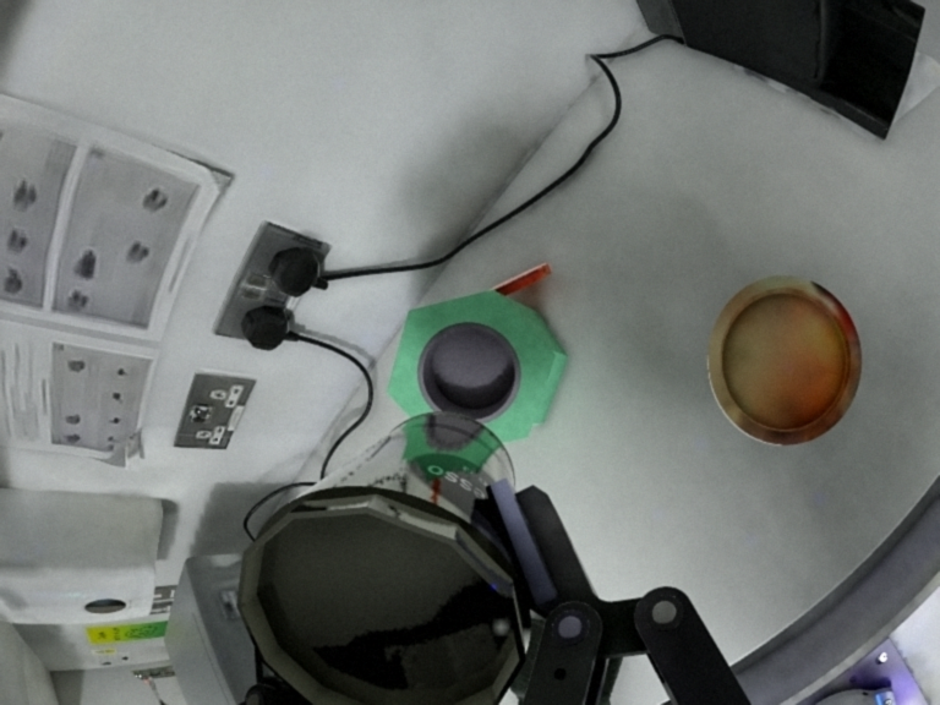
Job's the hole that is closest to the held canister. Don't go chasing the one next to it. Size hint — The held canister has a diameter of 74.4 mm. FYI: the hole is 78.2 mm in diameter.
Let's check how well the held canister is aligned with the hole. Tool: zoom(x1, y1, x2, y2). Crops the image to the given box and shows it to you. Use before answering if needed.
zoom(150, 175, 680, 705)
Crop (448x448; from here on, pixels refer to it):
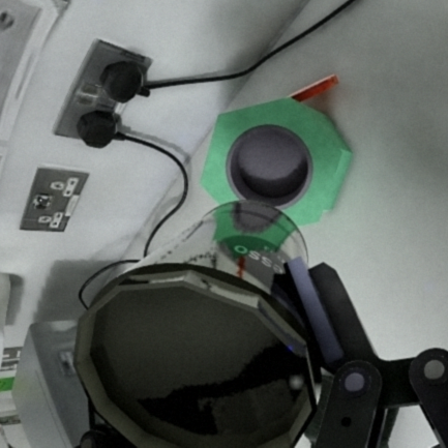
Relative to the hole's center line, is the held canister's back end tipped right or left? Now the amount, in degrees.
3 deg right
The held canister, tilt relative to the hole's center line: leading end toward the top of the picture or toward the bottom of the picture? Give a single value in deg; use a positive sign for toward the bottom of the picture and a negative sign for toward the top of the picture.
6
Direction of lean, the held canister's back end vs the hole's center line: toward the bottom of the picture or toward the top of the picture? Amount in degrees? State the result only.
6 deg up
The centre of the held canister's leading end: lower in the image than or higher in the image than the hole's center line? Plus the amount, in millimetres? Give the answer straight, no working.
34.0 mm lower
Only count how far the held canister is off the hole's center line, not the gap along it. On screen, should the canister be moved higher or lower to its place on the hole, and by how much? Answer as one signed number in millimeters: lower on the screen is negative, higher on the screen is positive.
+34.0 mm
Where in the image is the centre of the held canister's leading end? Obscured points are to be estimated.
(246,259)
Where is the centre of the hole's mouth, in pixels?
(268,169)
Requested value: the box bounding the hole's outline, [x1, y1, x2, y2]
[230, 129, 308, 207]
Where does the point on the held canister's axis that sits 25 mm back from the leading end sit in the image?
(241,272)
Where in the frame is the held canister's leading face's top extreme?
(246,199)
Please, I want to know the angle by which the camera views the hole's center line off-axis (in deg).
11
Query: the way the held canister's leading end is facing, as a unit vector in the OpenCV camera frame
[0.06, 0.01, 1.00]
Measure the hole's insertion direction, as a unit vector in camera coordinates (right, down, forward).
[0.12, -0.10, 0.99]
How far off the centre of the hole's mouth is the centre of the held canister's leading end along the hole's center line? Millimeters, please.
Hard to tell when looking along the axis: probably 133 to 169 mm. A look from the side would settle it.
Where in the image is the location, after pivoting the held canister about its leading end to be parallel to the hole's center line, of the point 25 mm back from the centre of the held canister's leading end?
(238,277)
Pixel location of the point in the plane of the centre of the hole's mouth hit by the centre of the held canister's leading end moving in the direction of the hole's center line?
(272,202)
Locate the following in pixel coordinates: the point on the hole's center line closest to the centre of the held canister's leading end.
(238,205)
